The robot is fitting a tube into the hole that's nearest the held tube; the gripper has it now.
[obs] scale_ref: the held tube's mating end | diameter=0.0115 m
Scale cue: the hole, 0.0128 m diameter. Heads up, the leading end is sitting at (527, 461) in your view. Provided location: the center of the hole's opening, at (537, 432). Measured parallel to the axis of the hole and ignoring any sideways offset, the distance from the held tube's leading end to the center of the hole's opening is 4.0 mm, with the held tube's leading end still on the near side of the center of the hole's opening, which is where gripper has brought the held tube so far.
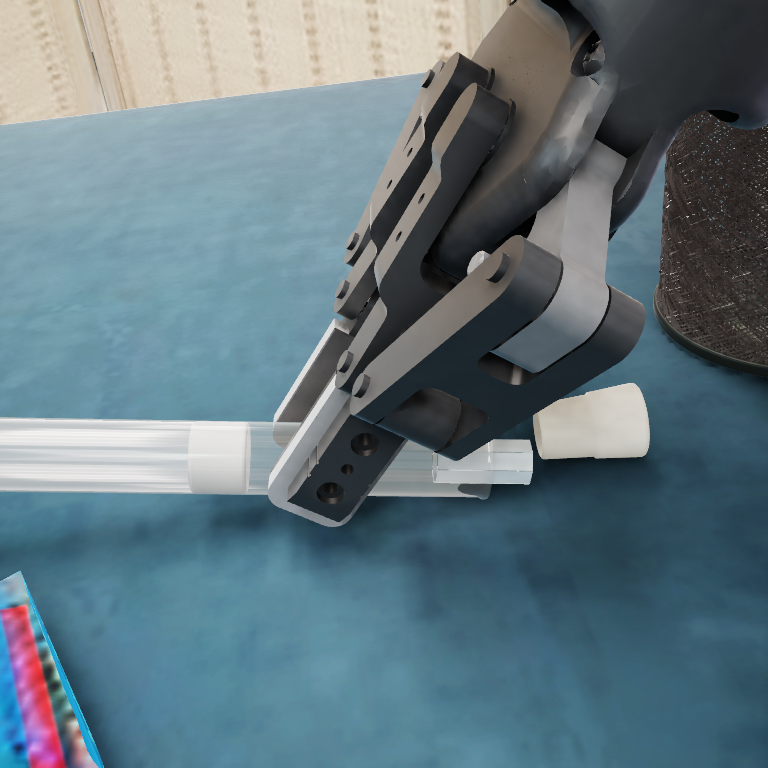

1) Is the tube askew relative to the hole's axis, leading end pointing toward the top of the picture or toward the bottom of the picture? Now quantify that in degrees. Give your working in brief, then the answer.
Leading end at (527, 461)
50 mm back along its center line: (335, 459)
If it were straight, that would be at (337, 485)
The difference has a component of 26.3 px toward the top of the picture
At about 3.87 px/mm, that's 26.3 / 3.87 = 6.8 mm
Its back end leans asin(6.8 / 50) = 8° that way, so its leading end points toward the bottom of the picture
Answer: 8° down
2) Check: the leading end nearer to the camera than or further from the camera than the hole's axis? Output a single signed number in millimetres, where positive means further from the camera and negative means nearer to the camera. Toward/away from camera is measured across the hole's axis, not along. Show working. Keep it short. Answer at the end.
Leading end at (527, 461), hole at (537, 432)
Gap along the axis ≈ 4.0 mm
Pushed straight in, it lands at (542, 460)
Its miss has a component of 1.2 px nearer to the camera
Scale that way ≈ 0.53 px/mm
Offset = 1.2 / 0.53 = 2.3 mm
Answer: -2.3
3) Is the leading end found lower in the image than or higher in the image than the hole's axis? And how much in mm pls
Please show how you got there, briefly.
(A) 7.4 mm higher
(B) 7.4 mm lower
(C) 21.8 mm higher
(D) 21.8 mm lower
Leading end at (527, 461), hole at (537, 432)
Gap along the axis ≈ 4.0 mm
Pushed straight in, it lands at (542, 460)
Its miss has a component of 28.3 px toward the bottom of the picture
Scale that way ≈ 3.83 px/mm
Offset = 28.3 / 3.83 = 7.4 mm
Answer: B
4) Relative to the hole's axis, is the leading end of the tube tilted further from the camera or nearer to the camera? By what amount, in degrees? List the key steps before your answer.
If it were straight, the tube would be seen about 83° from end-on
It's seen about 77° from end-on
Its back end leans 83 - 77 = 6° nearer to the camera, so its leading end points further from the camera
Answer: 6° further
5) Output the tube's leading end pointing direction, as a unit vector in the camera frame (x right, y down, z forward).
[1.00, 0.02, 0.08]
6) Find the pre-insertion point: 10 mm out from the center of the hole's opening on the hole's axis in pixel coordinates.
(499, 436)
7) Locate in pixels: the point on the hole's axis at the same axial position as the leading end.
(522, 433)
